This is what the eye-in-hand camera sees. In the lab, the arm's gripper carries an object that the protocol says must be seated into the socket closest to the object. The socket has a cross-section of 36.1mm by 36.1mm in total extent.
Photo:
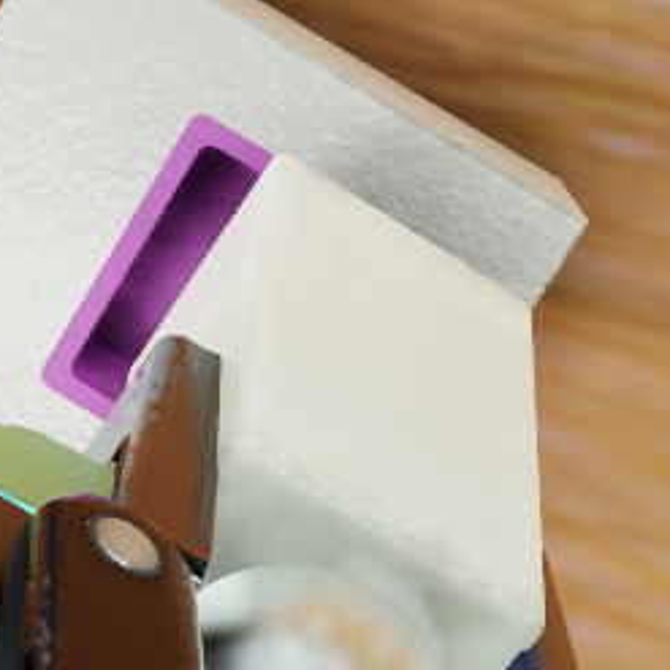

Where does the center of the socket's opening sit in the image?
(254, 330)
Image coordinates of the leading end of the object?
(326, 341)
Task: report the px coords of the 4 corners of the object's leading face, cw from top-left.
(279, 145), (535, 305), (369, 525), (125, 375)
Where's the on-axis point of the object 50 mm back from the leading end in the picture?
(303, 609)
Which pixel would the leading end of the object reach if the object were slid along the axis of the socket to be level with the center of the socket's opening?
(328, 302)
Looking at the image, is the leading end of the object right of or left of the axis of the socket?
right
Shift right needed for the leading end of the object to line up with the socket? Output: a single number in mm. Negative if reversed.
-9
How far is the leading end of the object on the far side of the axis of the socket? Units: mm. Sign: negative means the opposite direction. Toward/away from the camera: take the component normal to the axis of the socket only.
-5
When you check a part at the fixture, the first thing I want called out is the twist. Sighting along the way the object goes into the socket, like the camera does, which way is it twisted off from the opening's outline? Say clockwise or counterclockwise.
clockwise
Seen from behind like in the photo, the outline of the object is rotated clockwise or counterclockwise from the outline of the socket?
clockwise
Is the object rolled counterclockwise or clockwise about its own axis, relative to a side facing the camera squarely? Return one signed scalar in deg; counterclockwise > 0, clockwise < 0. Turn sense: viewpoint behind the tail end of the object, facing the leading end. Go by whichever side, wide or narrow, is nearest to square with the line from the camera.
-28
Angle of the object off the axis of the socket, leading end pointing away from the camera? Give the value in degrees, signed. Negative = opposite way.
-9
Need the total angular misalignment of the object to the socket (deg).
9 degrees
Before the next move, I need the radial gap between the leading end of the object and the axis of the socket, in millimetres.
10 mm
